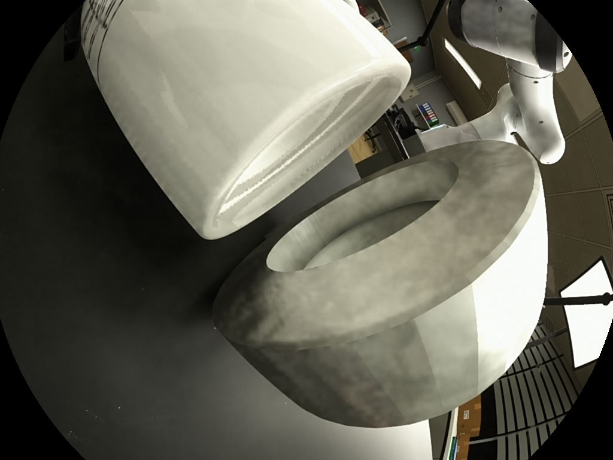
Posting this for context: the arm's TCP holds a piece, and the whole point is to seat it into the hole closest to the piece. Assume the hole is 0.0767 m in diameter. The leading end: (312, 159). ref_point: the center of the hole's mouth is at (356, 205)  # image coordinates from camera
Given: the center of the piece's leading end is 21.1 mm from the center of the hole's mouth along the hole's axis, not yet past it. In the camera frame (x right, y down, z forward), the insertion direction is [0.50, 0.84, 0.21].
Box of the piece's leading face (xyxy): [201, 61, 413, 241]
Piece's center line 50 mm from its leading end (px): (217, 58)
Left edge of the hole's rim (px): (269, 251)
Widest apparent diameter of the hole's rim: 214 px
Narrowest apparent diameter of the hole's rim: 58 px
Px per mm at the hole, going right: 2.7
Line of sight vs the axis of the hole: 77°

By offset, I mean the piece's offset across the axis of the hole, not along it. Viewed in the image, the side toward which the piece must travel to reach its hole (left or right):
Right

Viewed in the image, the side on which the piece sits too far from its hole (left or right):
Left

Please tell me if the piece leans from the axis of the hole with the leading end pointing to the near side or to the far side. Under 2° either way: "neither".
Near side

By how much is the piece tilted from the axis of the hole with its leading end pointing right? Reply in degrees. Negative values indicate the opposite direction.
10

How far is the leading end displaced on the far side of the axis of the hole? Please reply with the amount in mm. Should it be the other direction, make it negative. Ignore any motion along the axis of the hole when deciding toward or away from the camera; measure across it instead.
-19.6

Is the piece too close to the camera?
Yes.
